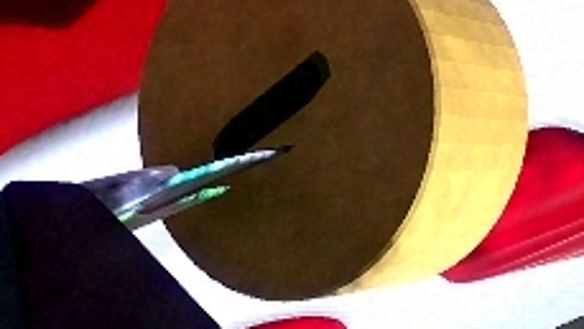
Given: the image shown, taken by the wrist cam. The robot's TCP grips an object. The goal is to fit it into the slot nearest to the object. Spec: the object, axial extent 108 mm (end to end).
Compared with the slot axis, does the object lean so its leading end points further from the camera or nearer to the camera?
further
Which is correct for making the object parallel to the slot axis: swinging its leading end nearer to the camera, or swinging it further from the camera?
nearer
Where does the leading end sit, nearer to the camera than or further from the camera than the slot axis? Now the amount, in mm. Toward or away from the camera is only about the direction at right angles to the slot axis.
nearer, 0.7 mm
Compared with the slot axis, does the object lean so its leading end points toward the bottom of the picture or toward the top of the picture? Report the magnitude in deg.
up, 11°
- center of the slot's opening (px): [268, 111]
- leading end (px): [266, 164]
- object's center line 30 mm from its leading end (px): [137, 209]
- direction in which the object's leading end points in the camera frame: [0.62, -0.17, 0.76]
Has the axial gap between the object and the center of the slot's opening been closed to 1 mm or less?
yes
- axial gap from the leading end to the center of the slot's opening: 0.9 mm
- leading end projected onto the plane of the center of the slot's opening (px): [270, 164]
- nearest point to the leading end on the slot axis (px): [265, 111]
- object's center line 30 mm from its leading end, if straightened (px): [122, 162]
